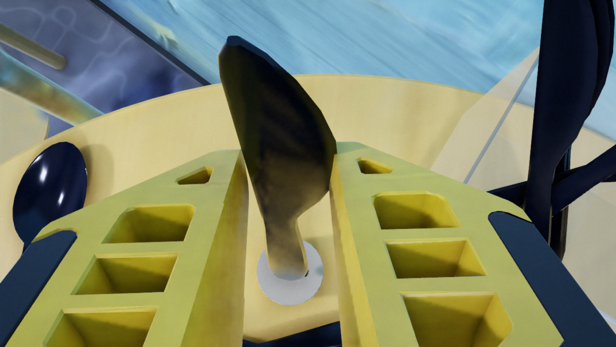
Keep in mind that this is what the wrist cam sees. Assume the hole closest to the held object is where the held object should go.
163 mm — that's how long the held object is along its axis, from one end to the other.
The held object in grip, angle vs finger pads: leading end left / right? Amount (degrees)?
2° left
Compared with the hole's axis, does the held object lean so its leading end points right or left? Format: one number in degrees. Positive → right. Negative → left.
-1
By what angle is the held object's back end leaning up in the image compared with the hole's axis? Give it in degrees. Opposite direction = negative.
11
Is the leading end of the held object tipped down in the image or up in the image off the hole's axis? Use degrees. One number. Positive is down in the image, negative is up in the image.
11
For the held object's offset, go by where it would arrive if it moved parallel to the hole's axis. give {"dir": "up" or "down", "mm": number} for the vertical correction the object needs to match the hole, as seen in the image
{"dir": "up", "mm": 2.1}
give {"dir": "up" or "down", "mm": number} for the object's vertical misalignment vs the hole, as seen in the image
{"dir": "down", "mm": 2.1}
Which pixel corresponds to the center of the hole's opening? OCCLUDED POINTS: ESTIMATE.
[290, 271]
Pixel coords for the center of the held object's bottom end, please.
[290, 277]
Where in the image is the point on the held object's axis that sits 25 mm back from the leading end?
[289, 264]
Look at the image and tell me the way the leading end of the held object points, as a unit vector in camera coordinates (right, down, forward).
[-0.02, 0.34, 0.94]
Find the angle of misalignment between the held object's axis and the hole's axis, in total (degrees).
11
